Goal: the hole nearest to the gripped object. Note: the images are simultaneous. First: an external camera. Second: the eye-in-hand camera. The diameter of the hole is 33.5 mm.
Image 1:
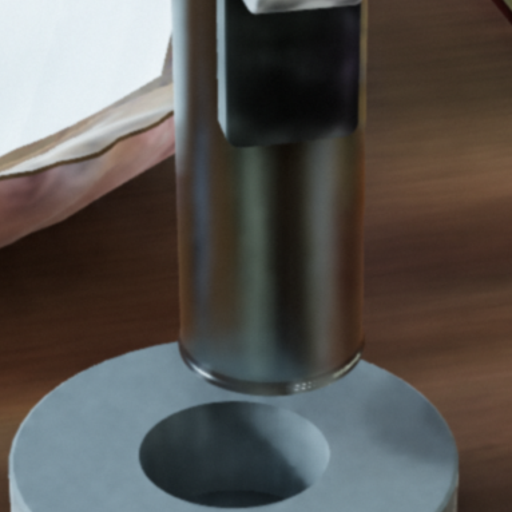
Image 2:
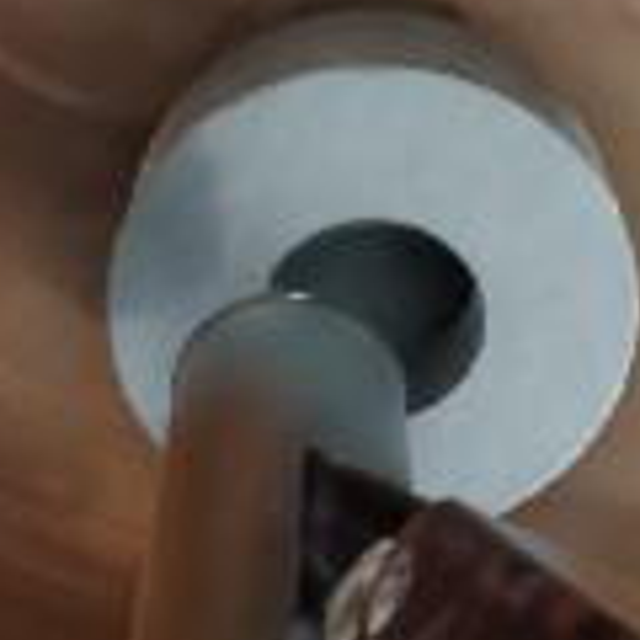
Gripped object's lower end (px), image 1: x=271, y=343
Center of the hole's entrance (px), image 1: x=234, y=453
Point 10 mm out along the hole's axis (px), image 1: x=234, y=405
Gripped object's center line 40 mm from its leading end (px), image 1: x=270, y=146
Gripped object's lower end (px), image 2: x=289, y=396
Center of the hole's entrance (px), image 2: x=371, y=324
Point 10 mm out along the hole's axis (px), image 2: x=371, y=356
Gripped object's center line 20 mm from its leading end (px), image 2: x=286, y=471
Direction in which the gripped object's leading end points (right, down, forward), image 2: [0.00, -0.38, 0.93]
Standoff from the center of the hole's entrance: 16.6 mm
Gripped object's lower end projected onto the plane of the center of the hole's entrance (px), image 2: x=294, y=340
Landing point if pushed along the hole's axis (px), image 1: x=271, y=422
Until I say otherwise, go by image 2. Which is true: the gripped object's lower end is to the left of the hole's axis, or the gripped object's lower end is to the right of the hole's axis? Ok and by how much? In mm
Left, 11.3 mm
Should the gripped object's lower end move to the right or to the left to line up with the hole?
Right
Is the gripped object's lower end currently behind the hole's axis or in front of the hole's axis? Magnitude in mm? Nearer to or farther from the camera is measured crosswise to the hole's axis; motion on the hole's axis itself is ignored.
Behind, 3.3 mm
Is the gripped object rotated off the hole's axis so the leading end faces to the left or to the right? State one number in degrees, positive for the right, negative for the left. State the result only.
-2
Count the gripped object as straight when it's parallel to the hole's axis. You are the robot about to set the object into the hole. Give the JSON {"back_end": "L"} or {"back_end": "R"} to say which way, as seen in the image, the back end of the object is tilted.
{"back_end": "R"}
